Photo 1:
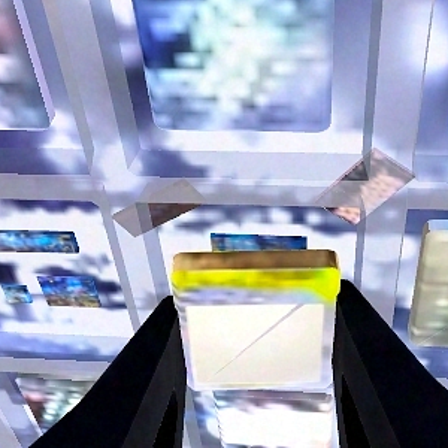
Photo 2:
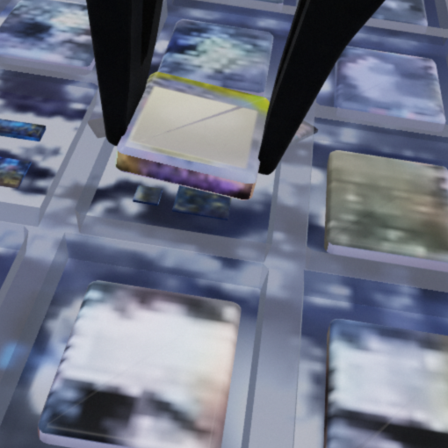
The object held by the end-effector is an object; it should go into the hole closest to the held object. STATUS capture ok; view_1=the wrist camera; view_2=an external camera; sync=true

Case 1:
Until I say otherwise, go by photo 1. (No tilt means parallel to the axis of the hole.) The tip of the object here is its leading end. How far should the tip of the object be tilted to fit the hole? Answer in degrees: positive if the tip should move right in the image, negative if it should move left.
+5°
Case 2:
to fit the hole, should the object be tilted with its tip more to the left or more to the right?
right
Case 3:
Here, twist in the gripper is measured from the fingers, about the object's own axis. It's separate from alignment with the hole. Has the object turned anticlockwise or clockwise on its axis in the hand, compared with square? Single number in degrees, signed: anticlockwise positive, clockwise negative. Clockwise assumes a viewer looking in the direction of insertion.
0
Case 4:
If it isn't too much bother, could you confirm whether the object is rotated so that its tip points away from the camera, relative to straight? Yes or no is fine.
Yes
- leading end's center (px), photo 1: (257, 310)
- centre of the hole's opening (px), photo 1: (256, 297)
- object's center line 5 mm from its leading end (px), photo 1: (257, 336)
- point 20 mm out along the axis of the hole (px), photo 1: (245, 409)
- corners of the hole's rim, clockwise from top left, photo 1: (134, 201), (367, 207), (354, 374), (171, 365)
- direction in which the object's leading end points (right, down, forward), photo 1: [0.00, -0.56, 0.83]
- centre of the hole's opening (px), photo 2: (191, 157)
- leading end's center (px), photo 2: (195, 143)
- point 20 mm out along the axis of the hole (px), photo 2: (199, 68)
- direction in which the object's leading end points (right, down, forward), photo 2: [-0.19, 0.75, 0.63]
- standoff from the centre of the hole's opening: 3.2 mm
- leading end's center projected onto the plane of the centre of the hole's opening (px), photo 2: (194, 156)
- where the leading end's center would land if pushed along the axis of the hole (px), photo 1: (259, 295)
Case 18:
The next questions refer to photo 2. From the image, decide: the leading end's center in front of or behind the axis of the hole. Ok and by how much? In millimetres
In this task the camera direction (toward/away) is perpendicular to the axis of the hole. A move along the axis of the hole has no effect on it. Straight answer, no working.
0.6 mm behind
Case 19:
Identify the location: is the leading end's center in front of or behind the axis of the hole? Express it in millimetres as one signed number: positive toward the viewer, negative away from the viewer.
-0.6
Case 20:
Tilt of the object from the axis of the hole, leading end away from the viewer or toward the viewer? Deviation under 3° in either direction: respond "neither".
neither
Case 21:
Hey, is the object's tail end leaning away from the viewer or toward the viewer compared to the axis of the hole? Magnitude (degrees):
1° away
